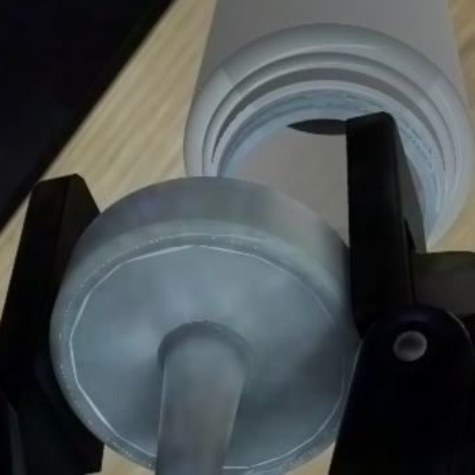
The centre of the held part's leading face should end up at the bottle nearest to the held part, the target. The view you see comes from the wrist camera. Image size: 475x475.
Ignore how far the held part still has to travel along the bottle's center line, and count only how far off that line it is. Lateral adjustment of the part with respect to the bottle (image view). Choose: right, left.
Right

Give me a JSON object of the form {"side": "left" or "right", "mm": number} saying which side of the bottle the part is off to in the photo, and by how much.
{"side": "left", "mm": 14.4}

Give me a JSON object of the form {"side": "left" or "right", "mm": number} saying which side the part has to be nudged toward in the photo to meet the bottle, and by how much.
{"side": "right", "mm": 14.4}

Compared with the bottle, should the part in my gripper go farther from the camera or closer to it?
It should go farther from the camera.
